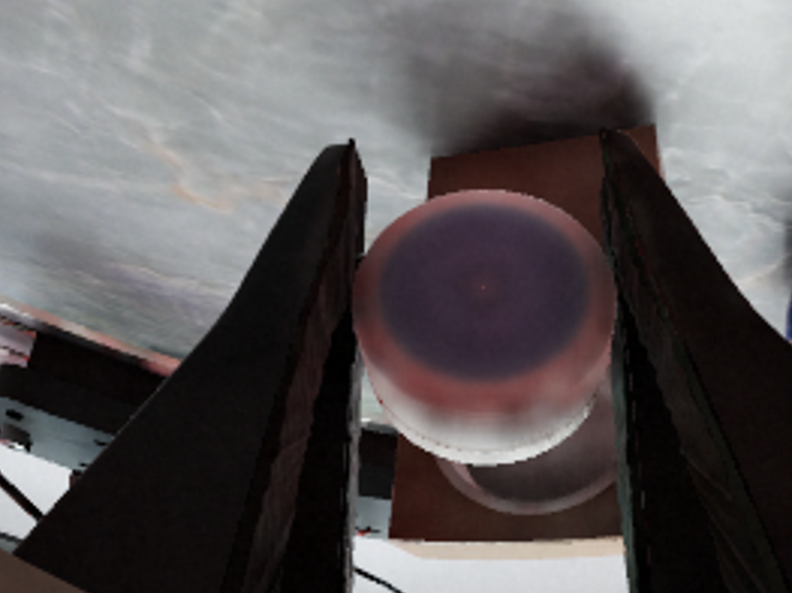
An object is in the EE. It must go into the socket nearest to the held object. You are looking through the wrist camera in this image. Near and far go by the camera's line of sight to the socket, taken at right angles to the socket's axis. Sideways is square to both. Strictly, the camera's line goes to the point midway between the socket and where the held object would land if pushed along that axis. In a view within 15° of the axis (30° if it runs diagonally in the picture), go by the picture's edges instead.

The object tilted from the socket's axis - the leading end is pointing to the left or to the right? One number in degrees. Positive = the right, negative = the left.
-13

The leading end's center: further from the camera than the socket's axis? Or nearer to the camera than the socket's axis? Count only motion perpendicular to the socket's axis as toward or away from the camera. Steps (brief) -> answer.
Leading end at x=486, y=357, socket at x=535, y=410
Gap along the axis ≈ 27.4 mm
Pushed straight in, it lands at x=537, y=421
Its miss has a component of 10.5 px nearer to the camera
Scale that way ≈ 5.72 px/mm
Offset = 10.5 / 5.72 = 1.8 mm
So: Nearer

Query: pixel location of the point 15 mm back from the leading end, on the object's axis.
x=484, y=305

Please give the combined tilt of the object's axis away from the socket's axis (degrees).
15°
